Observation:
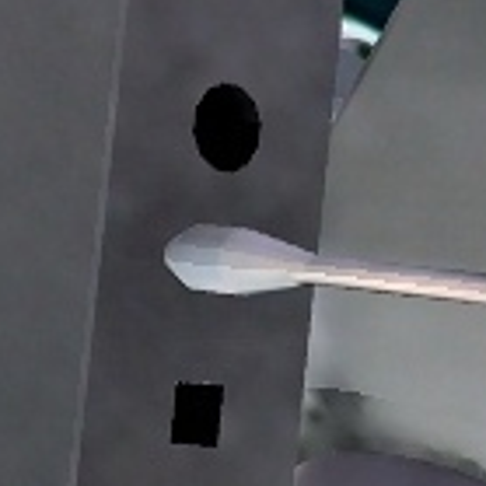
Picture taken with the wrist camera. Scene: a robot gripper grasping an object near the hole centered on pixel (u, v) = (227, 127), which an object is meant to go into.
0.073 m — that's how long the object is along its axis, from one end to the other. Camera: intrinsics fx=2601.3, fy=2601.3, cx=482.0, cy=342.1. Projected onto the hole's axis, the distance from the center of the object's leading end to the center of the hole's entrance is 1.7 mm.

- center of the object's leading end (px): (177, 254)
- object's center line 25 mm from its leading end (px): (434, 283)
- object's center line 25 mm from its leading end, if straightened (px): (444, 263)
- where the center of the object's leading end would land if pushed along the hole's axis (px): (161, 253)

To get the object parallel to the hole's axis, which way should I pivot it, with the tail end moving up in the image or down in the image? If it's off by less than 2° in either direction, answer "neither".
up

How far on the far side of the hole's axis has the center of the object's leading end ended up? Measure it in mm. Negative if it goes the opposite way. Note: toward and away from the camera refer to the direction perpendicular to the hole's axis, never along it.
-6.0

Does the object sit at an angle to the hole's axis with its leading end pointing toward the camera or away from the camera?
away

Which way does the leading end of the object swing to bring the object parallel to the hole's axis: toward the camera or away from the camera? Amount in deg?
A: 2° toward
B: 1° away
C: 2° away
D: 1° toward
A
